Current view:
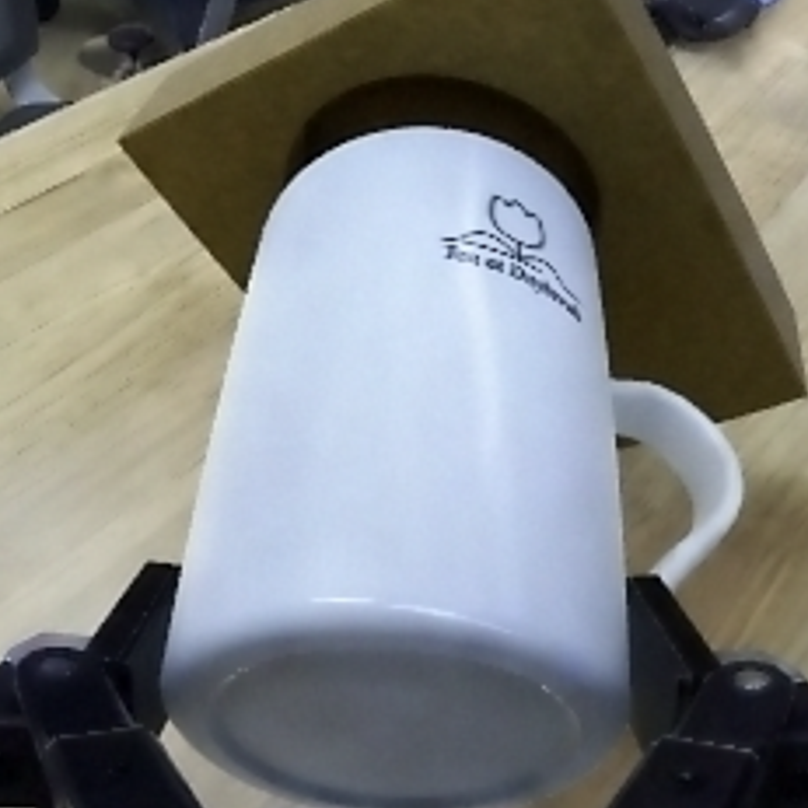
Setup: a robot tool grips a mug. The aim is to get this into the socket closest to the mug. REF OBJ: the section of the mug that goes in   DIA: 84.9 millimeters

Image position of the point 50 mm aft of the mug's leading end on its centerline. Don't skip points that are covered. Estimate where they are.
[417, 408]

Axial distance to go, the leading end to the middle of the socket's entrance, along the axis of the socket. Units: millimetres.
24.8 mm

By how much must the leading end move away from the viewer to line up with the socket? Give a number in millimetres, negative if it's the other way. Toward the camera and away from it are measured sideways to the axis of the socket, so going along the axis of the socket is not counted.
-0.6

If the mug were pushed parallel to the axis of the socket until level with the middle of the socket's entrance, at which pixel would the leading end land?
[443, 216]

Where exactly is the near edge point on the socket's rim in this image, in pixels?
[474, 80]

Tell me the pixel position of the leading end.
[426, 277]

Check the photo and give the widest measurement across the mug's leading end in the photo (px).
335 px

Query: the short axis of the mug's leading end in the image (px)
276 px

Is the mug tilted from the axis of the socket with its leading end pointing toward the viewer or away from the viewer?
away

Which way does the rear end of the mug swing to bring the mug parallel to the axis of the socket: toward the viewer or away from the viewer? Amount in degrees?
away, 12°

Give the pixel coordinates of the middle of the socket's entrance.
[439, 213]

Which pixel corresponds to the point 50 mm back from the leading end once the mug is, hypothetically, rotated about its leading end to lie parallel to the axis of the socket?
[383, 433]
